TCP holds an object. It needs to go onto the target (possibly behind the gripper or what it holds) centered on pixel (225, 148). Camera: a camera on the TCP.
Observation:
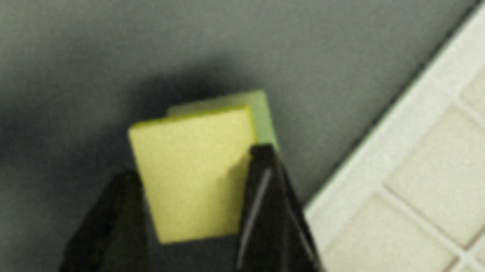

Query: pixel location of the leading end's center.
x=204, y=171
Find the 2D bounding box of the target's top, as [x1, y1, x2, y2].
[165, 90, 287, 206]
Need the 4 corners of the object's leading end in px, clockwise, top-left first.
x=132, y=123, x=248, y=103, x=279, y=220, x=163, y=236
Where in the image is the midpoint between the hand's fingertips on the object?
x=200, y=162
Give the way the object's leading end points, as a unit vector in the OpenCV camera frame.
[0.20, -0.16, 0.97]
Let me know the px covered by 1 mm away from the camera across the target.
3.6
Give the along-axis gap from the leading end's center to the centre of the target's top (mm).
31.9 mm
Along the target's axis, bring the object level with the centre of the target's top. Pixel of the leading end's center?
x=220, y=124
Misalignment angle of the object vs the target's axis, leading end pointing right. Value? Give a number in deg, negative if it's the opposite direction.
5
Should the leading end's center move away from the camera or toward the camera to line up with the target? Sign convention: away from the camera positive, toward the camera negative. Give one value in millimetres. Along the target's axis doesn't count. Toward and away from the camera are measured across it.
5.9
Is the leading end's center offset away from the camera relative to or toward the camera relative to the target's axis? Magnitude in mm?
toward, 5.9 mm
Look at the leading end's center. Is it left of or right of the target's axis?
left
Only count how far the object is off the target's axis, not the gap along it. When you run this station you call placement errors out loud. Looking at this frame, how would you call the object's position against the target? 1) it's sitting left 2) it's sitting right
1
